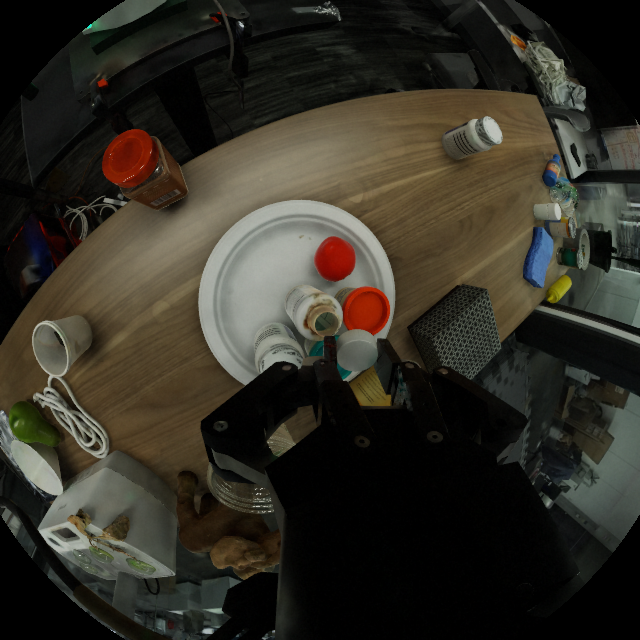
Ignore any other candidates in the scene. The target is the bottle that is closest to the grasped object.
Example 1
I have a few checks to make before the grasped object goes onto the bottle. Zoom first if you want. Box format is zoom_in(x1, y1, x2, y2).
zoom_in(310, 290, 410, 390)
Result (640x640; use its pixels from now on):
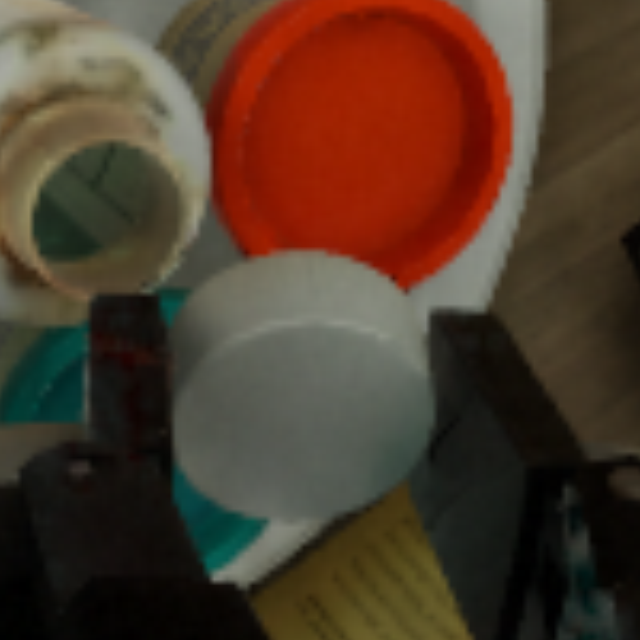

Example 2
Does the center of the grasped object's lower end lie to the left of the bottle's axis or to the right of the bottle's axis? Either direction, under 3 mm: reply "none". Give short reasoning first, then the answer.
Leading end at (292, 356), bottle at (108, 219)
Gap along the axis ≈ 37.1 mm
Pushed straight on, it lands at (178, 256)
Its miss has a component of 70.6 px to the right
Scale that way ≈ 7.86 px/mm
Offset = 70.6 / 7.86 = 9.0 mm
=> right

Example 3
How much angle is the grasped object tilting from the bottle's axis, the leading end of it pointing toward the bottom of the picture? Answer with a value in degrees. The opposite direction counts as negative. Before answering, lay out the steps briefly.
Leading end at (292, 356)
10 mm back along its center line: (301, 420)
If it were straight, that would be at (330, 390)
The difference has a component of 29.8 px toward the bottom of the picture
At about 9.5 px/mm, that's 29.8 / 9.5 = 3.1 mm
Its rear end leans asin(3.1 / 10) = 18° that way, so its leading end points toward the top of the picture
=> -18

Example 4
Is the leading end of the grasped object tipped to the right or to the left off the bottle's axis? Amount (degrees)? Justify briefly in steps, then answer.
Leading end at (292, 356)
10 mm back along its center line: (301, 420)
If it were straight, that would be at (330, 390)
The difference has a component of 24.6 px to the left
At about 9.45 px/mm, that's 24.6 / 9.45 = 2.6 mm
Its rear end leans asin(2.6 / 10) = 15° that way, so its leading end points to the right
=> 15° right

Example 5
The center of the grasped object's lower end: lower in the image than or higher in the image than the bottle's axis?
lower

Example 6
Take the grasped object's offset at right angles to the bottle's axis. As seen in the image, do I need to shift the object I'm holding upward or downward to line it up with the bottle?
upward

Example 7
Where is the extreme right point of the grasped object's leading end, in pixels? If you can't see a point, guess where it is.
(420, 365)

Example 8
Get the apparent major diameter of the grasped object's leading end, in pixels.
263

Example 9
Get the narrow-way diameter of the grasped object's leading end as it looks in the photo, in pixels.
204

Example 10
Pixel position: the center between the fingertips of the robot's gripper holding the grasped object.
(280, 380)

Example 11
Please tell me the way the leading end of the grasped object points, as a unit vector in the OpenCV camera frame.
[0.02, -0.54, 0.84]
